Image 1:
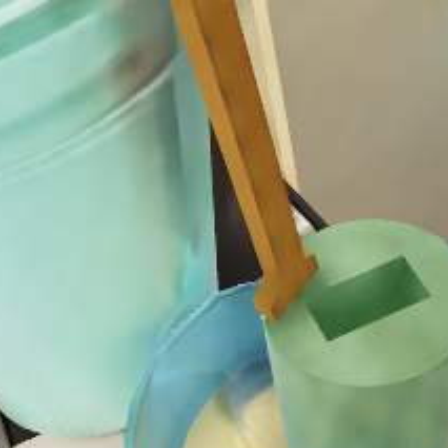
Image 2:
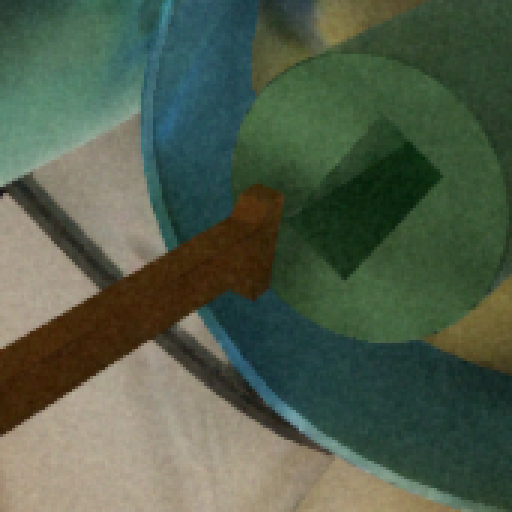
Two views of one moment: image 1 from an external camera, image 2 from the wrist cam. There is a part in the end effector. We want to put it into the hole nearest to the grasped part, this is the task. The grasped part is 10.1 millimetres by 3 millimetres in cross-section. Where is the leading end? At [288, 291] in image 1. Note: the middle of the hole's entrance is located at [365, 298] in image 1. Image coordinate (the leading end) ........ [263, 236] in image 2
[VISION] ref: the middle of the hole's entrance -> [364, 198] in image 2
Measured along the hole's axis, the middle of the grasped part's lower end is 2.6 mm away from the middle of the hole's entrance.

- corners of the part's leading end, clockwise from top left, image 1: [301, 260], [319, 267], [275, 323], [257, 314]
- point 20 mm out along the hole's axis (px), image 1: [363, 194]
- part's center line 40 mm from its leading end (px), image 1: [213, 52]
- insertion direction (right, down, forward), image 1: [0.24, 0.52, 0.82]
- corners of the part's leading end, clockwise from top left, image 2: [257, 182], [285, 192], [269, 289], [242, 278]
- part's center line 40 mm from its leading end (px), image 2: [23, 384]
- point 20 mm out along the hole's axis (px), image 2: [279, 255]
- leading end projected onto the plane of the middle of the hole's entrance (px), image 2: [274, 229]
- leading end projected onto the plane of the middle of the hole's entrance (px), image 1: [290, 302]
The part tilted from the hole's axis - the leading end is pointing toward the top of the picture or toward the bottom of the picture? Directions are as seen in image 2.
up
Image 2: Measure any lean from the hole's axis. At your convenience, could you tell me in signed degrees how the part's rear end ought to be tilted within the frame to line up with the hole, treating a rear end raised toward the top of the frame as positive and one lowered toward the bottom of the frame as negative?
+3°
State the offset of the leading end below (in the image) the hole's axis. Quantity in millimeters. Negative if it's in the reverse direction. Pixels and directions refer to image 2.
4
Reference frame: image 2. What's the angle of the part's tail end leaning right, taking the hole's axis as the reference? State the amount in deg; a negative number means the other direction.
-5
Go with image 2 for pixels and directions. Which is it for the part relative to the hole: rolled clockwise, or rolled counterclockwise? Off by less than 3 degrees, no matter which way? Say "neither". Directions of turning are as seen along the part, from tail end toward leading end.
counterclockwise
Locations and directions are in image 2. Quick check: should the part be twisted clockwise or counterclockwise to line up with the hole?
clockwise
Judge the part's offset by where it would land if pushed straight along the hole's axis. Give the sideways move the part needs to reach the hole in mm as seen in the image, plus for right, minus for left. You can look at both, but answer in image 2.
+9 mm
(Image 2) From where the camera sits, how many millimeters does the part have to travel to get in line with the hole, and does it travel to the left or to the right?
9 mm, to the right
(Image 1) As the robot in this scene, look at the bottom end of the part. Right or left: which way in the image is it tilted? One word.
right
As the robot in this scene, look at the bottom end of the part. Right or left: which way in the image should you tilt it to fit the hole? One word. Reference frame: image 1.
left
